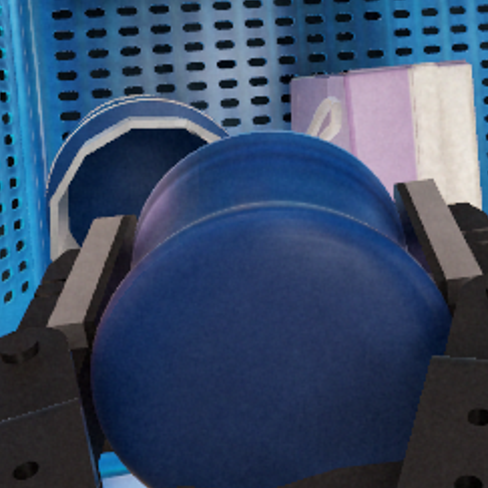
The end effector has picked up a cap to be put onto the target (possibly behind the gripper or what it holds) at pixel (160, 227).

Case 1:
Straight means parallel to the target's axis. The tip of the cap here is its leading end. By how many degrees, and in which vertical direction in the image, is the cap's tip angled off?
17° up

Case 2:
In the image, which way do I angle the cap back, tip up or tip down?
Tip down

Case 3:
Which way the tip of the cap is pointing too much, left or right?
It points too much to the right.

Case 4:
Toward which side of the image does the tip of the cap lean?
Right

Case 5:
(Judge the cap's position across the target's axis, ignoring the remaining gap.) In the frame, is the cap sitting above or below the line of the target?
Below

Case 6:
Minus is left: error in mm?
18 mm

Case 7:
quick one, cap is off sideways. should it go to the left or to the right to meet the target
to the left

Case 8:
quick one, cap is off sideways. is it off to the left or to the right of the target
to the right
